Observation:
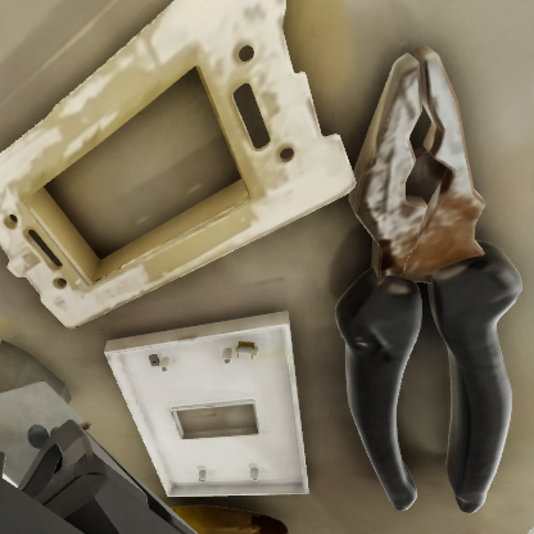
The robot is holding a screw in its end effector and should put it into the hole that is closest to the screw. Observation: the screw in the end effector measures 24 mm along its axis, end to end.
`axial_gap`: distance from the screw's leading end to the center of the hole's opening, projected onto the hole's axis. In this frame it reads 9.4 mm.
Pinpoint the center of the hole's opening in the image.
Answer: [38, 436]

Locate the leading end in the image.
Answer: [55, 434]

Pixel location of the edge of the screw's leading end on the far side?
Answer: [61, 432]

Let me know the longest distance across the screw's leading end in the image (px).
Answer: 15 px

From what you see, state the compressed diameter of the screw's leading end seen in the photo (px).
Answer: 13 px

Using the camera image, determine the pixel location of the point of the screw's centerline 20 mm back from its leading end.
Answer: [83, 426]

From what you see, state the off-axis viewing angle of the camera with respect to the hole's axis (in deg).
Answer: 32°

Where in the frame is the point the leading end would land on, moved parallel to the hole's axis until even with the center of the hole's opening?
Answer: [43, 438]

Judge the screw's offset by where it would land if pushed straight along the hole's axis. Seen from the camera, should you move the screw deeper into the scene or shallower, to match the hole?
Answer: Shallower

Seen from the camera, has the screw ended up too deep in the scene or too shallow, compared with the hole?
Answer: Too deep

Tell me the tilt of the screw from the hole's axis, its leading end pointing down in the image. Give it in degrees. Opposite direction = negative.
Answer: -1

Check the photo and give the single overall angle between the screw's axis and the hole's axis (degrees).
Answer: 1°
